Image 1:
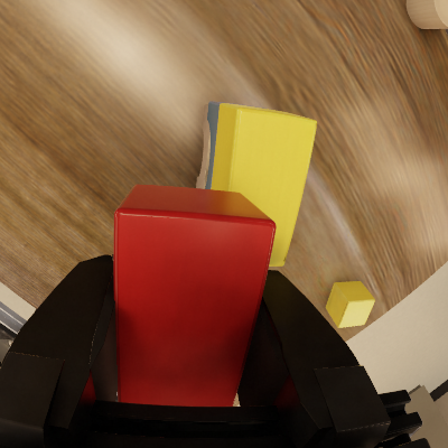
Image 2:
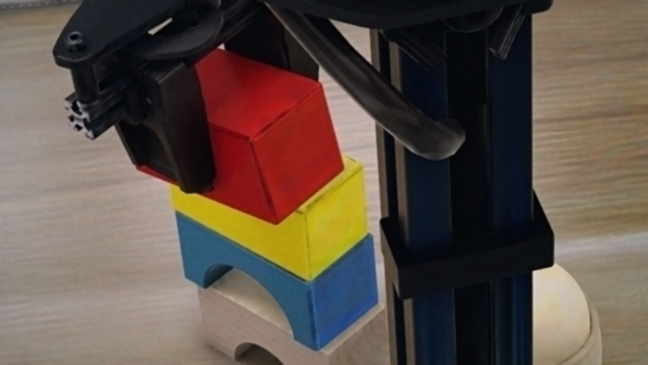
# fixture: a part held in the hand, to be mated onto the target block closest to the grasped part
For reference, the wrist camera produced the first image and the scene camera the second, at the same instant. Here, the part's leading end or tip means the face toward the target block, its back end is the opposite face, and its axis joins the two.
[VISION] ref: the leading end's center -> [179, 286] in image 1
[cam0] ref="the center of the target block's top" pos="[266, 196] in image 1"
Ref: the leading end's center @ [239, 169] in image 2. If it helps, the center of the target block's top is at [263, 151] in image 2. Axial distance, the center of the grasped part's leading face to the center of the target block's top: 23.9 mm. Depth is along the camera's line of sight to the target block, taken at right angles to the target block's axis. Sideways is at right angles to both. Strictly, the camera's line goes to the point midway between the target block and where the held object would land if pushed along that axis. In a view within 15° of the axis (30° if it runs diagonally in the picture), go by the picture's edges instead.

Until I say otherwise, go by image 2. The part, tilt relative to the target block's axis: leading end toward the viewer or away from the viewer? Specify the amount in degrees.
Toward, 5 deg
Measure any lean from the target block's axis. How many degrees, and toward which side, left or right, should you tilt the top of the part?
8 degrees, right
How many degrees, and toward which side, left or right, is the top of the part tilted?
8 degrees, left
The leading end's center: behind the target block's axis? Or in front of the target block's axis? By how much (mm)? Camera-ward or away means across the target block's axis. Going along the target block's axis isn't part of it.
In front, 38 mm
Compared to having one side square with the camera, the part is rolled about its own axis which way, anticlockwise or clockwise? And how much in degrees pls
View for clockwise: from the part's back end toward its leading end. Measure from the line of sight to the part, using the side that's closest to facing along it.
Anticlockwise, 35 deg
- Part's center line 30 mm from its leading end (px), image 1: [183, 348]
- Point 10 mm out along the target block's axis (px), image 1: [276, 207]
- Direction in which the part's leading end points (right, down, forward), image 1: [-0.01, -0.40, 0.92]
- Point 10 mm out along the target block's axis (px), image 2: [260, 126]
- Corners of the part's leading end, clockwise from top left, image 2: [134, 170], [205, 116], [348, 168], [276, 227]
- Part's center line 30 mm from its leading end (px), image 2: [214, 86]
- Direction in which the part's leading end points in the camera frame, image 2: [0.22, 0.79, 0.57]
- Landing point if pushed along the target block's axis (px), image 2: [247, 231]
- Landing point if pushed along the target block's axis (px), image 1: [175, 248]
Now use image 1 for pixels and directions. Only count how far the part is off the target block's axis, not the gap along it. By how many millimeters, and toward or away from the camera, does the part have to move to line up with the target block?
4 mm toward the camera.
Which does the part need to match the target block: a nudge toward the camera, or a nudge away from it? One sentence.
It needs a nudge toward the camera.
